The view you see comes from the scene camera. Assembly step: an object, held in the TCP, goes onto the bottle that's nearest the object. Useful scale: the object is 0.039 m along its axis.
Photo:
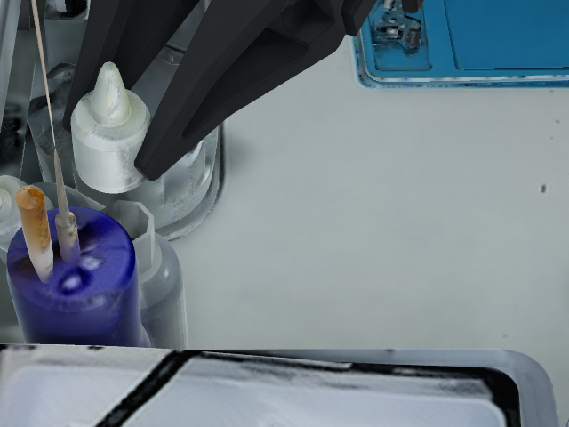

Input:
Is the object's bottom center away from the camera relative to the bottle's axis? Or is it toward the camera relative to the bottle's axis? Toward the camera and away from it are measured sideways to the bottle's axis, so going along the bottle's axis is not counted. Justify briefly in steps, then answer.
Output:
Bottom at (114, 162), bottle at (125, 222)
Gap along the axis ≈ 33.2 mm
Pushed straight on, it lands at (118, 230)
Its miss has a component of 7.4 px toward the camera
Scale that way ≈ 2.59 px/mm
Offset = 7.4 / 2.59 = 2.9 mm
So: Toward
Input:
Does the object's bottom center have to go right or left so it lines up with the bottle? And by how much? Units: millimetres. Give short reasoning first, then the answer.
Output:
Bottom at (114, 162), bottle at (125, 222)
Gap along the axis ≈ 33.2 mm
Pushed straight on, it lands at (118, 230)
Its miss has a component of 7.7 px left
Scale that way ≈ 3.23 px/mm
Offset = 7.7 / 3.23 = 2.4 mm
So: Right, 2.4 mm
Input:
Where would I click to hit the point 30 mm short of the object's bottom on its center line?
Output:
(111, 92)
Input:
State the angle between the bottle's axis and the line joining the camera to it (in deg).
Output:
37°
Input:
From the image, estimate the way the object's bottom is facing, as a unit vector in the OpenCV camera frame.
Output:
[-0.07, 0.61, 0.79]
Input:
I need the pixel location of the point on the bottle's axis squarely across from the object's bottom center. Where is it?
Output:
(122, 154)
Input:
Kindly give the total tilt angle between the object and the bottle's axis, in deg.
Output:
1°
